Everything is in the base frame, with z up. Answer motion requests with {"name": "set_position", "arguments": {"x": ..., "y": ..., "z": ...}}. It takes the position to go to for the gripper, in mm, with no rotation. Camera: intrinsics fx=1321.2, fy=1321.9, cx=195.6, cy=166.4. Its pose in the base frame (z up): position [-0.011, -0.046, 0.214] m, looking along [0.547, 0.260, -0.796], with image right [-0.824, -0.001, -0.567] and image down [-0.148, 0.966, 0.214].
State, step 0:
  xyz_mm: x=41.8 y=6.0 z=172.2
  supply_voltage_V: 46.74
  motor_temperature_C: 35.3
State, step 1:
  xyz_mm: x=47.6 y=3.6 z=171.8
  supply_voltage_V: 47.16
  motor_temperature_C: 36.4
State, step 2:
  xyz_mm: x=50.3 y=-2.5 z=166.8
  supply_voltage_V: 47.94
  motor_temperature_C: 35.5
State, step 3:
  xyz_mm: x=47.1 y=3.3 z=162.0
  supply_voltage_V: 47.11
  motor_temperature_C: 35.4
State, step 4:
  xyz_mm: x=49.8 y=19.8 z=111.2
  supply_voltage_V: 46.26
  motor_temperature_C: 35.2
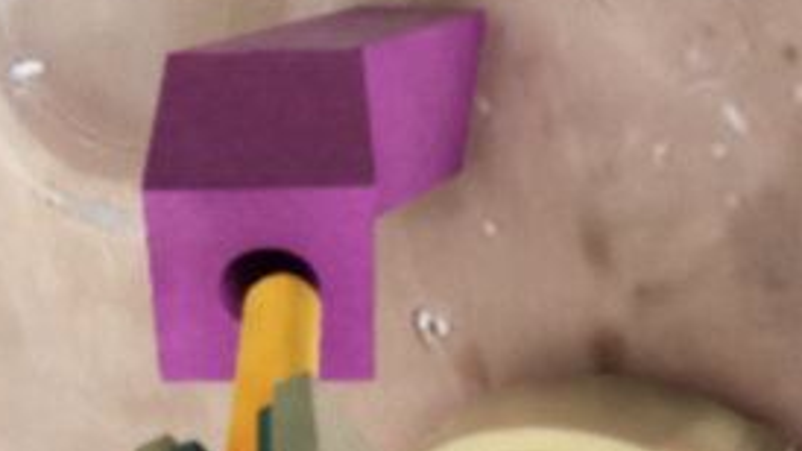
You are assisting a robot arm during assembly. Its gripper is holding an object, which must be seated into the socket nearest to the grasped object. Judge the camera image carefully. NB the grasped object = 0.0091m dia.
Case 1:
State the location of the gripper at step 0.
x=41.8 y=6.0 z=172.2

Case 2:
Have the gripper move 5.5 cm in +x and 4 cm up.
{"name": "set_position", "arguments": {"x": 104.8, "y": 19.8, "z": 151.2}}

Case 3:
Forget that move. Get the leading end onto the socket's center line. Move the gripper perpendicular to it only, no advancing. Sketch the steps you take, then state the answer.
Now at x=49.8 y=19.8 z=111.2
Move by x=2.0 y=2.9 z=0.2
x: 49.8 + 2.0 = 51.8
y: 19.8 + 2.9 = 22.7
z: 111.2 + 0.2 = 111.4
So: {"name": "set_position", "arguments": {"x": 51.8, "y": 22.7, "z": 111.4}}

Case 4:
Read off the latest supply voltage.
46.26 V
